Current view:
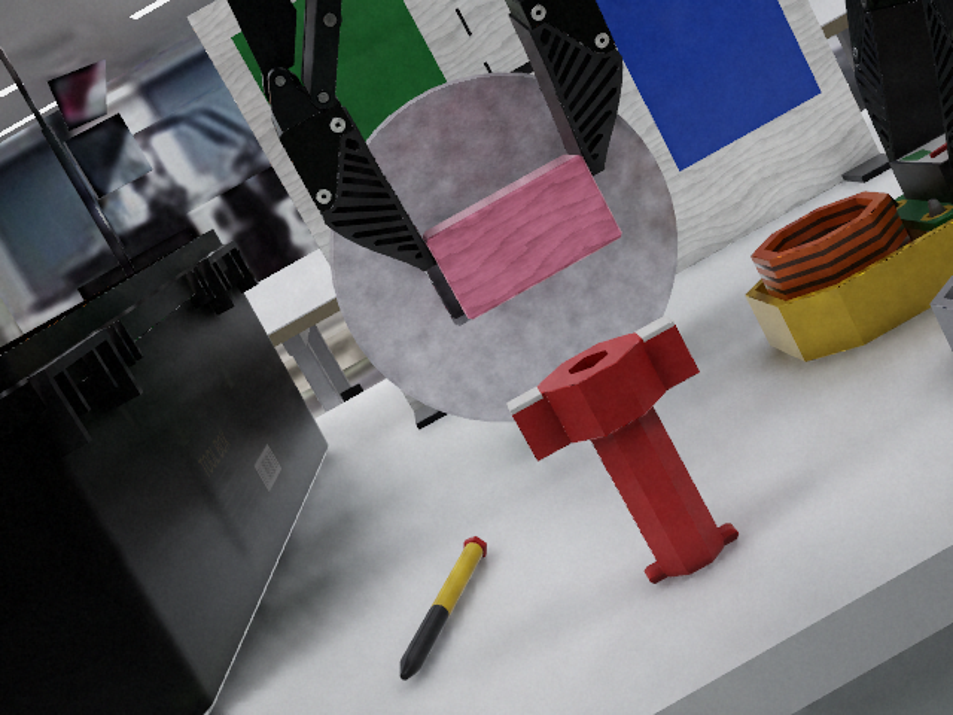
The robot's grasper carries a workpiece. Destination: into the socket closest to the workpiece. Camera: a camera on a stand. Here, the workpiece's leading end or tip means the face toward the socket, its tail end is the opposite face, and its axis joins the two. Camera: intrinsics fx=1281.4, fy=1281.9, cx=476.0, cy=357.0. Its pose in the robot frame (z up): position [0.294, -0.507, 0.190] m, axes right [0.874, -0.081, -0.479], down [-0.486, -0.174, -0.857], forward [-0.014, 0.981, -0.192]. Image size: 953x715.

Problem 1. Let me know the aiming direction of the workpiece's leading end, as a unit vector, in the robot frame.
[-0.01, 1.00, -0.01]

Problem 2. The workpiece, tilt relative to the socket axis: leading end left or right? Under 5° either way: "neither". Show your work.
Leading end at (514, 231)
30 mm back along its center line: (523, 237)
If it were straight, that would be at (523, 238)
The difference has a component of 0.4 px right
At about 2.74 px/mm, that's 0.4 / 2.74 = 0.1 mm
Its tail end leans asin(0.1 / 30) = 0° that way
Answer: neither

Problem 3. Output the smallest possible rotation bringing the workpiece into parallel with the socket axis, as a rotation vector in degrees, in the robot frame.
[0, 0, 0]

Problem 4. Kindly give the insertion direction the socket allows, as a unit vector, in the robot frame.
[0.00, 1.00, 0.00]

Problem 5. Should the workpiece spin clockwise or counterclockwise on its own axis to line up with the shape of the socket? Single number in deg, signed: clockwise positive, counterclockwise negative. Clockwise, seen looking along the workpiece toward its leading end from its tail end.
0

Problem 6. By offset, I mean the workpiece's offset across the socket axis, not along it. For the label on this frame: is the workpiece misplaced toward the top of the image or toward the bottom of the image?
Top

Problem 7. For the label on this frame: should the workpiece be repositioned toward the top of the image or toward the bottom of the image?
Bottom

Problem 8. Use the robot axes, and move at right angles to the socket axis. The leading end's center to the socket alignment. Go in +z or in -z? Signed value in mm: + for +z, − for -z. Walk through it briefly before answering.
Move right ≈ -0.5 mm, along [0.88, 0.00, -0.48]
Move down in the image ≈ 10.2 mm, along [-0.48, 0.00, -0.88]
z: -0.5 × -0.48 + 10.2 × -0.88 = -8.7 mm
Answer: -8.7

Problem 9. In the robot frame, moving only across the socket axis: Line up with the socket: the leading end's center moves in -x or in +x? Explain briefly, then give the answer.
Move right ≈ -0.5 mm, along [0.88, 0.00, -0.48]
Move down in the image ≈ 10.2 mm, along [-0.48, 0.00, -0.88]
x: -0.5 × 0.88 + 10.2 × -0.48 = -5.3 mm
Answer: -x

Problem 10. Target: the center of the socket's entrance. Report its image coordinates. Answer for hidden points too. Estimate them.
(505, 251)

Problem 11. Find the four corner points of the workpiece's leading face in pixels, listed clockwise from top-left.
(420, 233), (566, 152), (607, 230), (463, 310)

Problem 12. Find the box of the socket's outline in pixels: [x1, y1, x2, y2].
[414, 174, 595, 327]

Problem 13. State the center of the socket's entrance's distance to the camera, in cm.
52.5 cm

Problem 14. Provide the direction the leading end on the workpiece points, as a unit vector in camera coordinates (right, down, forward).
[-0.09, -0.16, 0.98]

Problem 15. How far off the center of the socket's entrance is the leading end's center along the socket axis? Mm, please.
Can't tell exactly when looking along the axis: roughly 20 to 73 mm. A look from the side would settle it.

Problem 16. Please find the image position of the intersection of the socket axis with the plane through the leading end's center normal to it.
(513, 258)

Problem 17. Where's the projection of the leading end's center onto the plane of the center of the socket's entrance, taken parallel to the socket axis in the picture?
(507, 226)
